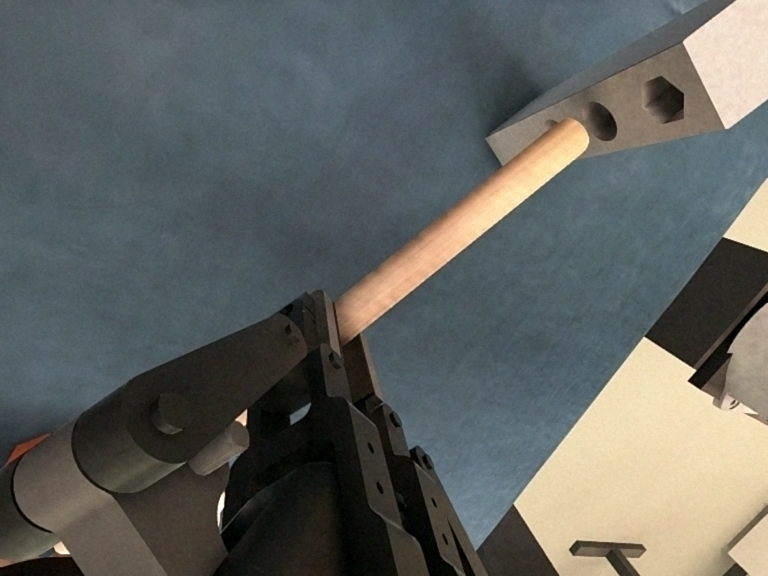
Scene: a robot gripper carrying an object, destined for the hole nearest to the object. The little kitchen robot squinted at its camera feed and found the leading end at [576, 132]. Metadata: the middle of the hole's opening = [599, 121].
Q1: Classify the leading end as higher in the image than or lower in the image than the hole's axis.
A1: higher

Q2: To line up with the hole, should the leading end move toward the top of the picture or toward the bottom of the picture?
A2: down

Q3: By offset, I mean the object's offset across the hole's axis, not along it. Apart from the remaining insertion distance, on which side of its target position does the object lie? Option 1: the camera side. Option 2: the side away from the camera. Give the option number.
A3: 1

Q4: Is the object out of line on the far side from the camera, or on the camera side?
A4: On the camera side, 2.9 mm.

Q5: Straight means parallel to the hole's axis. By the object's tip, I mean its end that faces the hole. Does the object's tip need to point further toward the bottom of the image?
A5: Yes

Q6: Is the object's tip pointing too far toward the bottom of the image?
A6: No

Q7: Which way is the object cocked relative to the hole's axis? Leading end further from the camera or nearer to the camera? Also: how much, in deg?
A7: further, 3°

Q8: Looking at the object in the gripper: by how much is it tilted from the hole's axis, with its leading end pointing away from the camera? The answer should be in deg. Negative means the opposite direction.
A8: 3
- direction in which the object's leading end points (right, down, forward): [0.78, -0.63, 0.03]
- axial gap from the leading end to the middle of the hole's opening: 10.9 mm
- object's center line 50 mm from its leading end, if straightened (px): [469, 213]
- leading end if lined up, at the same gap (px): [575, 139]
